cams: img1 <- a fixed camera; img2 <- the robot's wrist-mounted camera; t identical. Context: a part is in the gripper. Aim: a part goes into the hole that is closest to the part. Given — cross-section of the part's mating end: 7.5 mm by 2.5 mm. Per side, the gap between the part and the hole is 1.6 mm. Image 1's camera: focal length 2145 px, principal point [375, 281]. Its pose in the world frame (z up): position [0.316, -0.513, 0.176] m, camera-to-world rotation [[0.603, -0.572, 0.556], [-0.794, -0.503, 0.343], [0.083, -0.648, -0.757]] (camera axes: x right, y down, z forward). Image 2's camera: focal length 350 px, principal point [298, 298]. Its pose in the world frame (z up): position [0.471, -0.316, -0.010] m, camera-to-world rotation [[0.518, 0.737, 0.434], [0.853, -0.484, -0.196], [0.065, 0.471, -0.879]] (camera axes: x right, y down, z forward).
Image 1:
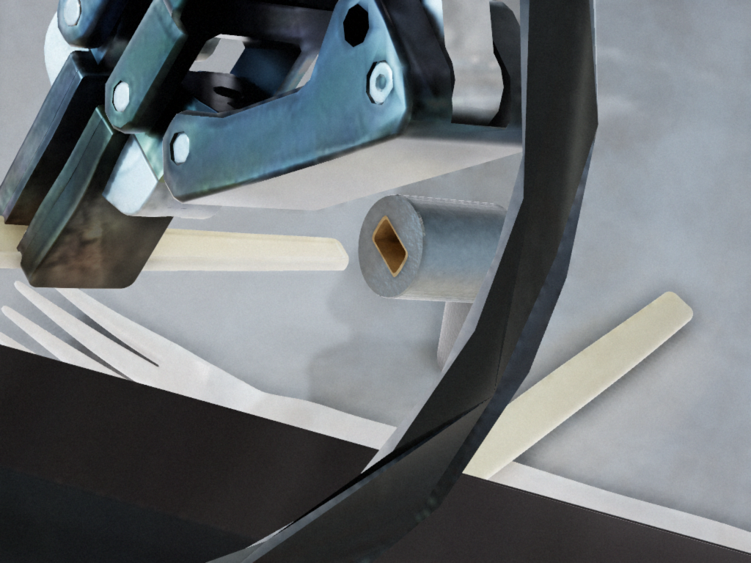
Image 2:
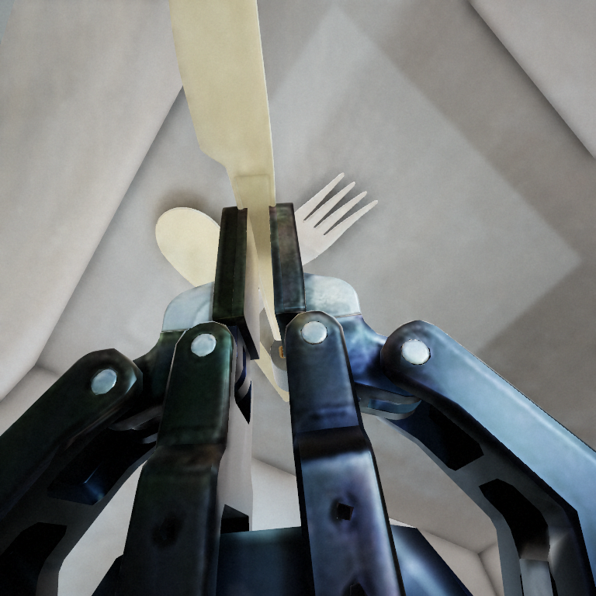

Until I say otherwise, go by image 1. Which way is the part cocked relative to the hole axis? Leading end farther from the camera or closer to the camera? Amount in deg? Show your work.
Leading end at [342, 254]
50 mm back along its center line: [129, 244]
If it were straight, that would be at [124, 239]
The difference has a component of 4.5 px closer to the camera
At about 2.94 px/mm, that's 4.5 / 2.94 = 1.5 mm
Its tail end leans asin(1.5 / 50) = 2° that way, so its leading end points farther from the camera
Answer: 2° farther

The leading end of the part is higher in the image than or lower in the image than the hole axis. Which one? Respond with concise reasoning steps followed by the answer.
Leading end at [342, 254], hole at [389, 246]
Gap along the axis ≈ 14.4 mm
Pushed straight in, it lands at [399, 258]
Its miss has a component of 11.6 px down in the image
Scale that way ≈ 4.98 px/mm
Offset = 11.6 / 4.98 = 2.3 mm
Answer: Lower

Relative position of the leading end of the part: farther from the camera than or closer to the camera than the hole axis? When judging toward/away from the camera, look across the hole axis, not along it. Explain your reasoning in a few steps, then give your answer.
Image 1: leading end at [342, 254], hole at [389, 246]
Image 2: leading end at [281, 338], hole at [291, 351]
Let g be the gap along the axis, d the offset away from image 1's camera, and s the offset downward in image 1
s ≈ 2.3 mm
In image 1 it looks 9.1 mm out along the axis: 0.78 g + 0.63 d = 9.1
In image 2 it looks -4.0 mm across the axis (right is positive): 0.73 d - 0.69 s = -4.0
Solving: g = 14.3 mm, d = -3.3 mm
Answer: Closer

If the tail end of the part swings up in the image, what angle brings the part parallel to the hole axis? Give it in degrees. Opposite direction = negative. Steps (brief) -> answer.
Leading end at [342, 254]
50 mm back along its center line: [129, 244]
If it were straight, that would be at [124, 239]
The difference has a component of 4.7 px down in the image
At about 5.52 px/mm, that's 4.7 / 5.52 = 0.9 mm
Its tail end leans asin(0.9 / 50) = 1° that way, so its leading end points up in the image
Answer: 1

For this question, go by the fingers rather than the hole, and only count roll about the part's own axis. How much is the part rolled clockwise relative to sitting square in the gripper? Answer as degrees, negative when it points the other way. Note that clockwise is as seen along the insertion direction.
0
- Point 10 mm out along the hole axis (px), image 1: [350, 243]
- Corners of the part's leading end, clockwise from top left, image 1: [338, 237], [353, 262], [347, 271], [332, 246]
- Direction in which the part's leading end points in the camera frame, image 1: [0.76, 0.03, 0.65]
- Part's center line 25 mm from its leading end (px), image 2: [276, 307]
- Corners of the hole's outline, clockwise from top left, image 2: [280, 346], [302, 345], [303, 355], [280, 357]
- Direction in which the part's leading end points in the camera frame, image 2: [0.05, 0.57, 0.82]
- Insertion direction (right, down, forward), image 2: [0.01, 0.58, 0.81]
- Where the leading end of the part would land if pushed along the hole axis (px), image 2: [283, 352]
